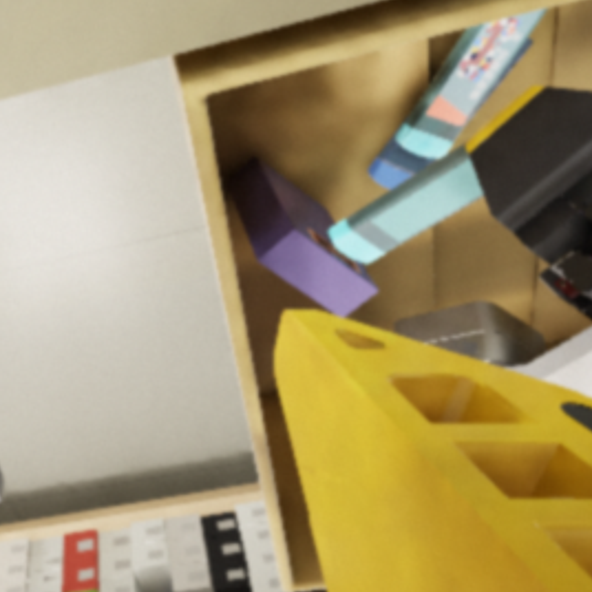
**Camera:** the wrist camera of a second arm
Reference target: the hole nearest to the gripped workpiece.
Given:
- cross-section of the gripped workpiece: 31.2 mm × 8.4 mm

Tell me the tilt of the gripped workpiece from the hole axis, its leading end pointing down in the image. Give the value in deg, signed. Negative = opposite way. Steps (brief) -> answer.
Leading end at (342, 250)
50 mm back along its center line: (426, 199)
If it were straight, that would be at (418, 188)
The difference has a component of 13.4 px down in the image
At about 2.22 px/mm, that's 13.4 / 2.22 = 6.0 mm
Its tail end leans asin(6.0 / 50) = 7° that way, so its leading end points up in the image
So: -7

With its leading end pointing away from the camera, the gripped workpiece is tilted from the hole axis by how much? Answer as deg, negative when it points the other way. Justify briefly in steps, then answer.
If it were straight, the gripped workpiece would be seen about 78° from end-on
It's seen about 70° from end-on
Its tail end leans 78 - 70 = 8° towards the camera, so its leading end points away from the camera
So: 8
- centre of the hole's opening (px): (334, 251)
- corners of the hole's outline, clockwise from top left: (311, 230), (350, 259), (358, 271), (317, 241)
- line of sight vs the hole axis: 77°
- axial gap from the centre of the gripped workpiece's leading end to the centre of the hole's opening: 3.7 mm
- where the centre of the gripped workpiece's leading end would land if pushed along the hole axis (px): (337, 254)
